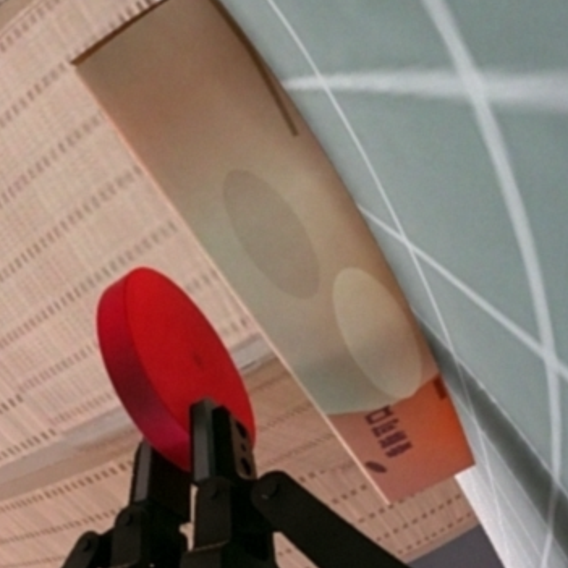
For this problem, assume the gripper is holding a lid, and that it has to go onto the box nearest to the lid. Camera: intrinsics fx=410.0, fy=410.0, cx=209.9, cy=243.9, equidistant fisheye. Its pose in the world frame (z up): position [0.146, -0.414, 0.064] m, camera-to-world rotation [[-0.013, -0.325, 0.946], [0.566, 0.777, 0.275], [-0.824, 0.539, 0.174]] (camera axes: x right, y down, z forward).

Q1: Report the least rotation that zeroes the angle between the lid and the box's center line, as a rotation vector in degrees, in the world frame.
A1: [0, 0, 0]

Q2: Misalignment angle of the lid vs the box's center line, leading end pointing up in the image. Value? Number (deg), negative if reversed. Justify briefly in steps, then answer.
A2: Leading end at [197, 360]
10 mm back along its center line: [179, 370]
If it were straight, that would be at [179, 370]
The difference has a component of 0.0 px down in the image
At about 2.23 px/mm, that's 0.0 / 2.23 = 0.0 mm
Its tail end leans asin(0.0 / 10) = 0° that way
Answer: 0

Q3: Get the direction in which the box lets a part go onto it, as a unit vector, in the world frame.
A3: [0.00, 0.00, -1.00]

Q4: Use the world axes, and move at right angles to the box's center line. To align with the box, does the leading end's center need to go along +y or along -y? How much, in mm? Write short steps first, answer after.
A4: Move down in the image ≈ -6.0 mm, along [-0.48, 0.88, 0.00]
Move farther from the camera ≈ 3.5 mm, along [0.88, 0.48, 0.00]
y: -6.0 × 0.88 + 3.5 × 0.48 = -3.6 mm
Answer: 3.6 mm -y

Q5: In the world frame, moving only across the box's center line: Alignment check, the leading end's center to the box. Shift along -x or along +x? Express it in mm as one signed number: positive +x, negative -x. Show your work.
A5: Move down in the image ≈ -6.0 mm, along [-0.48, 0.88, 0.00]
Move farther from the camera ≈ 3.5 mm, along [0.88, 0.48, 0.00]
x: -6.0 × -0.48 + 3.5 × 0.88 = 6.0 mm
Answer: 6.0

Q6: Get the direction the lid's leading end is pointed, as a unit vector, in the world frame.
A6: [-0.01, 0.00, -1.00]

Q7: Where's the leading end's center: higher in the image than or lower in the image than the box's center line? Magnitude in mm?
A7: 6.0 mm lower

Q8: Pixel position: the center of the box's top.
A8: [265, 304]

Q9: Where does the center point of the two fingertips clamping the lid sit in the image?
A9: [190, 437]

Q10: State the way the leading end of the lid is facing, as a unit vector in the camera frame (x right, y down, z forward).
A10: [0.82, -0.54, -0.18]

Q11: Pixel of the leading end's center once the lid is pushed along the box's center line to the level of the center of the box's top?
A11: [271, 317]
